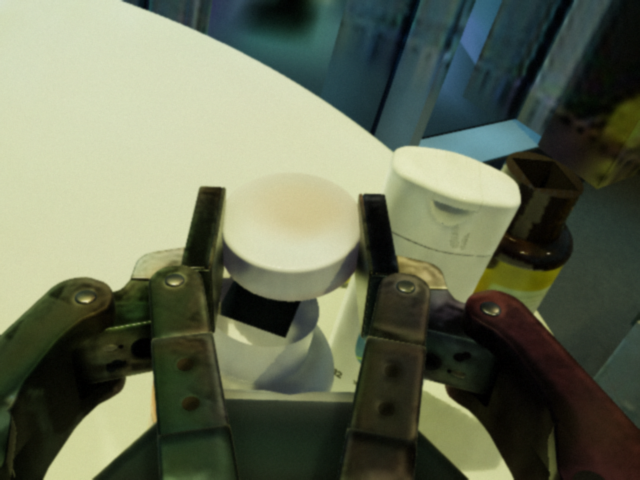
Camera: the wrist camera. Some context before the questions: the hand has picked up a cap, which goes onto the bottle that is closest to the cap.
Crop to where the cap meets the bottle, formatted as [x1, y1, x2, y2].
[140, 140, 380, 380]
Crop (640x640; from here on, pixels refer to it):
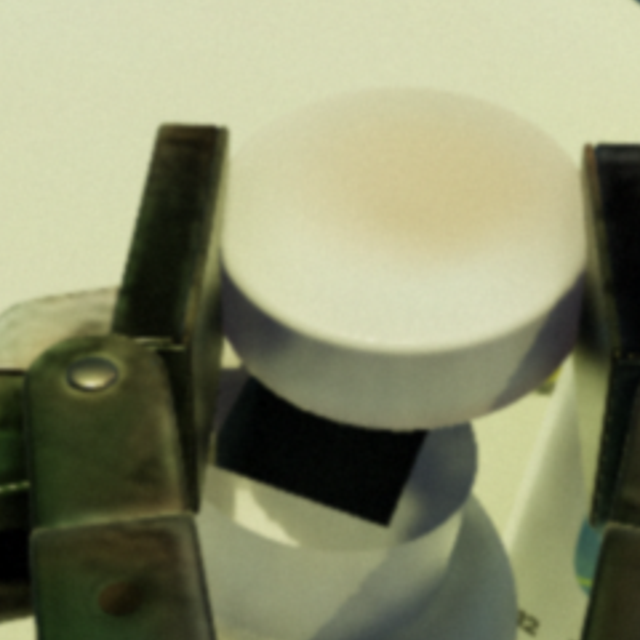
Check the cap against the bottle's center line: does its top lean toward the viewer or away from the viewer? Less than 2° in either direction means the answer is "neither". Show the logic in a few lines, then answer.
If it were straight, the cap would be seen about 51° from end-on
It's seen about 44° from end-on
Its top leans 51 - 44 = 7° toward the viewer, so its lower end points away from the viewer
=> Toward
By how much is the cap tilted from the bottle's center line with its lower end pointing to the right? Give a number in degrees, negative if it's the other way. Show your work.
Lower end at (402, 288)
10 mm back along its center line: (404, 222)
If it were straight, that would be at (422, 216)
The difference has a component of 16.3 px to the left
At about 9.64 px/mm, that's 16.3 / 9.64 = 1.7 mm
Its top leans asin(1.7 / 10) = 10° that way, so its lower end points to the right
=> 10
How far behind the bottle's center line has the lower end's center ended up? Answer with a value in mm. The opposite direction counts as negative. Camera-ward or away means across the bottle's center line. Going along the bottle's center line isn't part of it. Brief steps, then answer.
Lower end at (402, 288), bottle at (324, 431)
Gap along the axis ≈ 16.9 mm
Pushed straight on, it lands at (372, 401)
Its miss has a component of 41.0 px away from the viewer
Scale that way ≈ 6.14 px/mm
Offset = 41.0 / 6.14 = 6.7 mm
=> 6.7
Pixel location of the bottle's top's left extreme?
(170, 392)
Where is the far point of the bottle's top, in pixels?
(352, 332)
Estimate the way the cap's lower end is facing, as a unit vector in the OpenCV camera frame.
[-0.04, 0.70, 0.71]
